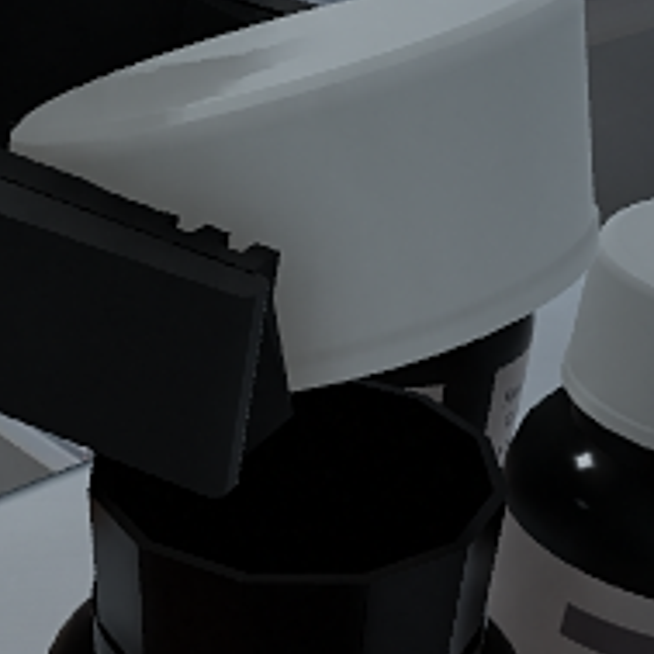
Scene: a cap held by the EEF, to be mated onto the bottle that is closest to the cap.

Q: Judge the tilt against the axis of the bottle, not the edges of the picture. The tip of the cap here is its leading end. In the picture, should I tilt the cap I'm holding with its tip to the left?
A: Yes

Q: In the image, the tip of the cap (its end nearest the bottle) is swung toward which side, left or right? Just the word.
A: right

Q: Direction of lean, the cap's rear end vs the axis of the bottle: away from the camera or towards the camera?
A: Away

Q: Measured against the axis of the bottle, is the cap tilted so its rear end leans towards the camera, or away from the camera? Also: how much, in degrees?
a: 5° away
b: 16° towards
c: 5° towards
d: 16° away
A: a

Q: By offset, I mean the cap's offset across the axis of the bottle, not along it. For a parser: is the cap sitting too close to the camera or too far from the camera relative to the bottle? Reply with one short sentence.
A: It is too far from the camera.

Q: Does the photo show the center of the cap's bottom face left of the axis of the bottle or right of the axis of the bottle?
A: Right

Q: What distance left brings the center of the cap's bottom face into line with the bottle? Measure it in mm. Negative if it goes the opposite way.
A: +1.5

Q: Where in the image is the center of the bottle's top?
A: (293, 462)

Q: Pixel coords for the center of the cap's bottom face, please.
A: (320, 289)

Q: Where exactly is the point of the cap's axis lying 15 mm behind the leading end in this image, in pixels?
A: (288, 107)

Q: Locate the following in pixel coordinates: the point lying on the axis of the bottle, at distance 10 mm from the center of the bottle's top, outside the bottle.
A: (299, 368)

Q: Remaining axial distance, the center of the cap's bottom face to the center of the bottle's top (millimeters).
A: 17.0 mm

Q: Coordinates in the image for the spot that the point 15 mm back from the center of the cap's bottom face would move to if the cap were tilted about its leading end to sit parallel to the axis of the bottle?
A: (333, 106)

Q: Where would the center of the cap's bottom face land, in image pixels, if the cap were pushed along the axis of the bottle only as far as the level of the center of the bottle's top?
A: (309, 457)

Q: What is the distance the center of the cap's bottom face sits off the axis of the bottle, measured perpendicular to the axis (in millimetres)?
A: 2.0 mm
